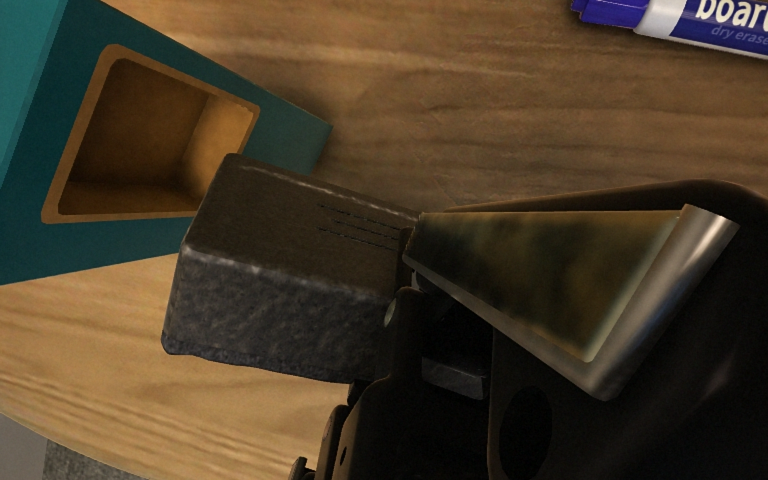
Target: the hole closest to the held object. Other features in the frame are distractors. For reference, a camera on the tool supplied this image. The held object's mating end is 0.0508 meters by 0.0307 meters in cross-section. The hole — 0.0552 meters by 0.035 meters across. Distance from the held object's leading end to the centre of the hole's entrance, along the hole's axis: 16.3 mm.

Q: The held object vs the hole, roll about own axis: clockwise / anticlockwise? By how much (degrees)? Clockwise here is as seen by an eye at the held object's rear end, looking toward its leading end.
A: 18° anticlockwise
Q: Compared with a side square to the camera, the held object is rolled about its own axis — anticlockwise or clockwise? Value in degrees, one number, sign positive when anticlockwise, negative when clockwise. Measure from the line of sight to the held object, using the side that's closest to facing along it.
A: 35
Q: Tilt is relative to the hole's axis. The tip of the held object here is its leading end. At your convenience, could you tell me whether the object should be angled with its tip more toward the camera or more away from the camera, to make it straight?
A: Away
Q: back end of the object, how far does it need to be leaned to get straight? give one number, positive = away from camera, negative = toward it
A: -23°
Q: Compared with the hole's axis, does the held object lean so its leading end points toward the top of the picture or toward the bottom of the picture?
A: down
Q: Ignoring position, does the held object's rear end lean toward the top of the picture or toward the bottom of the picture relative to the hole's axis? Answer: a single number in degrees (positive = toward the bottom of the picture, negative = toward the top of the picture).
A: -16
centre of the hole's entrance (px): (175, 153)
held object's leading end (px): (194, 237)
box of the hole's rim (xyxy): [52, 54, 255, 217]
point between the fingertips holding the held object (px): (415, 282)
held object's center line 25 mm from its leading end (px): (292, 262)
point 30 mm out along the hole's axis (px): (273, 209)
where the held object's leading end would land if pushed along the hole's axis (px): (143, 206)
